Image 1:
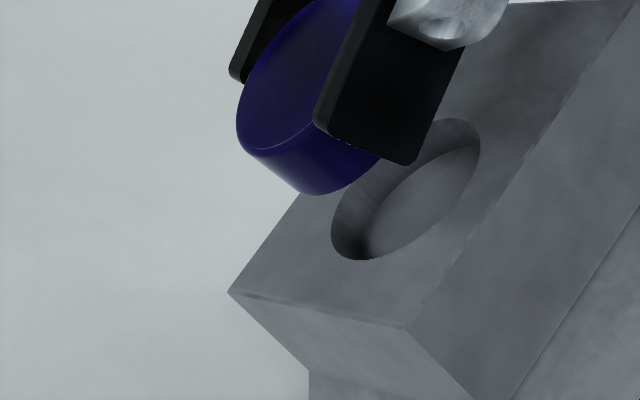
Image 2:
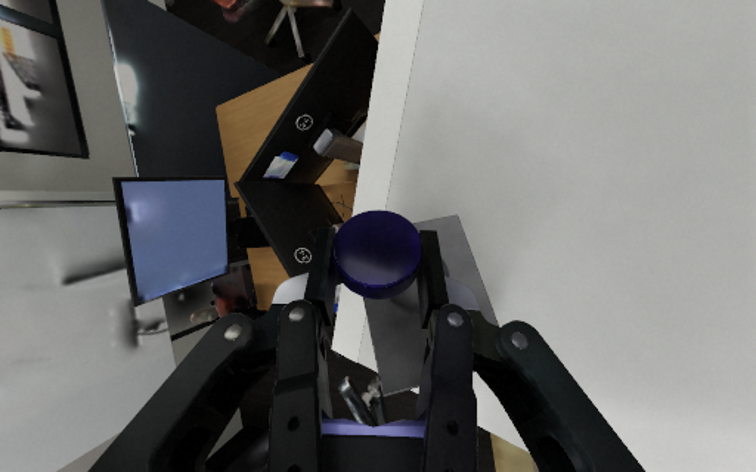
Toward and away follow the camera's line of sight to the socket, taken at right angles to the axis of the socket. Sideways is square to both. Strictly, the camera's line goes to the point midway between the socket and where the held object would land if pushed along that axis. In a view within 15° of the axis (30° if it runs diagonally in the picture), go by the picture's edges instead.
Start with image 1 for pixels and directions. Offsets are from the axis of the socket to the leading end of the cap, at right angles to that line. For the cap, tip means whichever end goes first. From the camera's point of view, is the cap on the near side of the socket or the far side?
The near side.

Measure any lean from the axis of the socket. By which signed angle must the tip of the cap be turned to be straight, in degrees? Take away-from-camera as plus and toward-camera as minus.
-3°

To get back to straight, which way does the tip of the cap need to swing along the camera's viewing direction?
Toward the camera

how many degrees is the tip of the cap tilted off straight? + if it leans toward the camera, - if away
-3°

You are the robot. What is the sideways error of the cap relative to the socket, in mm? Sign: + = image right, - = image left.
+3.5 mm

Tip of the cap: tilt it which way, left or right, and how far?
9° to the left
